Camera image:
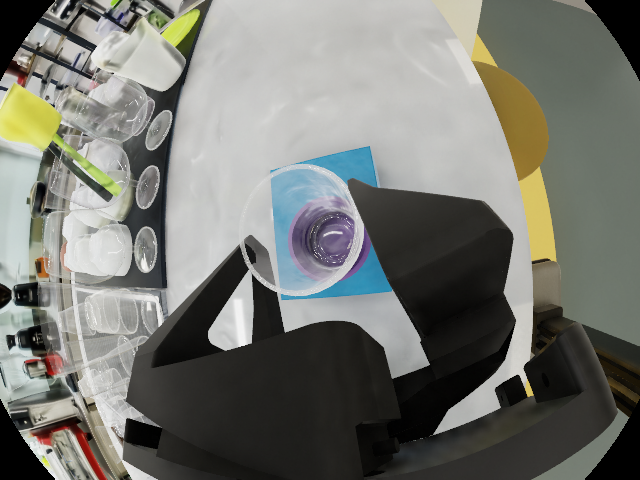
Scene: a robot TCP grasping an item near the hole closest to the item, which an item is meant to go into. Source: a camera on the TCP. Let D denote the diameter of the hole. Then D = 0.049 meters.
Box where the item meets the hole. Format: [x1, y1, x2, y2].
[250, 170, 410, 330]
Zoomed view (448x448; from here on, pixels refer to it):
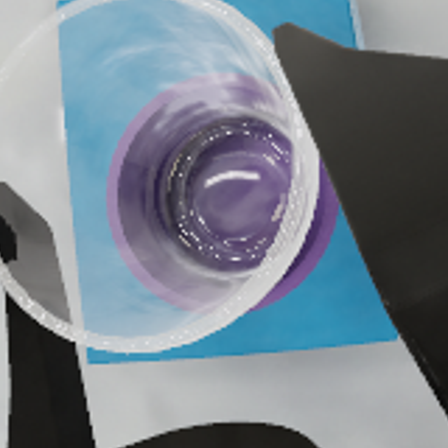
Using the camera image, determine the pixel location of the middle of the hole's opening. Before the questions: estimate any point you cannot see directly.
[216, 192]
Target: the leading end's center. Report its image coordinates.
[235, 195]
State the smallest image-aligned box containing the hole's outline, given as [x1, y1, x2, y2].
[117, 85, 325, 302]
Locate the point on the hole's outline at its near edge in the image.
[322, 220]
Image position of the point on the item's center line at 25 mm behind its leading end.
[197, 183]
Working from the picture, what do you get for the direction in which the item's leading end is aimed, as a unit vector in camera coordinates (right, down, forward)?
[0.33, 0.08, 0.94]
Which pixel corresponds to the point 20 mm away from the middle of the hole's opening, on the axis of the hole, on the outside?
[186, 185]
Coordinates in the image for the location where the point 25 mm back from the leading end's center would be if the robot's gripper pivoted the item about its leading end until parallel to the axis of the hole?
[198, 185]
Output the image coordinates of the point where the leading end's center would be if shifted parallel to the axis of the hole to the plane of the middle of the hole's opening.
[238, 196]
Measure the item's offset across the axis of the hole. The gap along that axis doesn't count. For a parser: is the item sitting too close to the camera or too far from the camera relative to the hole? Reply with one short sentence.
It is too close to the camera.
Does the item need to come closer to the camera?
No.
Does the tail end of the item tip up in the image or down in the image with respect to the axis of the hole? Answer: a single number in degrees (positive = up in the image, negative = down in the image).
1
